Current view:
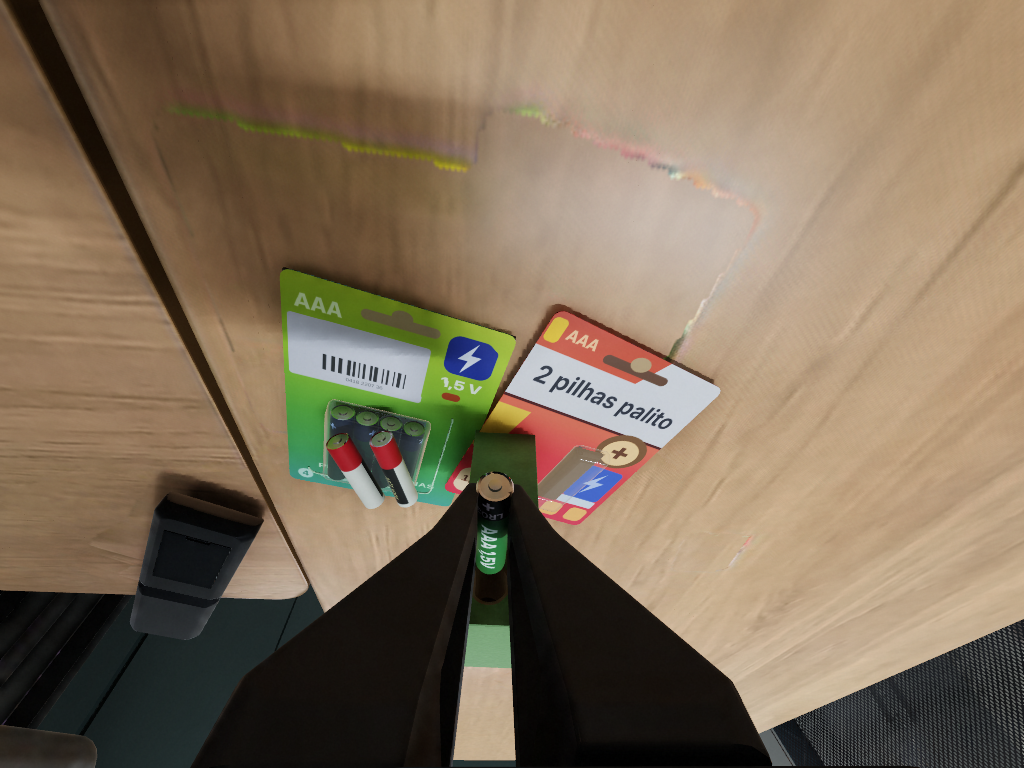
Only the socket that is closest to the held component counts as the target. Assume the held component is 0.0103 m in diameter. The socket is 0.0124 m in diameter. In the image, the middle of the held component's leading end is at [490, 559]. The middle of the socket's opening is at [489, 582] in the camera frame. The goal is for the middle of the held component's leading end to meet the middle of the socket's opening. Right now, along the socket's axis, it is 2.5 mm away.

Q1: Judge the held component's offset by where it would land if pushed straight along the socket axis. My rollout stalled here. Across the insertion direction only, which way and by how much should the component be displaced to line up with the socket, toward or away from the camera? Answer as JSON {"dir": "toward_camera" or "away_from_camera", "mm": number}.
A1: {"dir": "toward_camera", "mm": 6}
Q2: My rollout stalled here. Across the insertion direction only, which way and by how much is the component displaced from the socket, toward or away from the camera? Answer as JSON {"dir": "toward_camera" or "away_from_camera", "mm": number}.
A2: {"dir": "away_from_camera", "mm": 6}
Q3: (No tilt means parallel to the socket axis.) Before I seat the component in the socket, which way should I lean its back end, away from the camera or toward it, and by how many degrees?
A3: Away from the camera, by 2 degrees.
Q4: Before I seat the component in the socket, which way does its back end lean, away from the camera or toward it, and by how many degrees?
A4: Toward the camera, by 2 degrees.
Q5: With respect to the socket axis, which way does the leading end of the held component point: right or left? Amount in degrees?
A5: 0°
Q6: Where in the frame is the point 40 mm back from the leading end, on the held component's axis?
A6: [494, 493]
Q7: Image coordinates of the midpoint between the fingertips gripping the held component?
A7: [493, 500]
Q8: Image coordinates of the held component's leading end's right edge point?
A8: [505, 560]
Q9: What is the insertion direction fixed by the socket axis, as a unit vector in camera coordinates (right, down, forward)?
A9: [-0.08, 0.78, 0.62]
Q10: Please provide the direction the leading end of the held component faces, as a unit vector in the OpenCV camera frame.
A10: [-0.07, 0.76, 0.65]
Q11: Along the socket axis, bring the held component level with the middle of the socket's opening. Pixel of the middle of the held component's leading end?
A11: [490, 563]
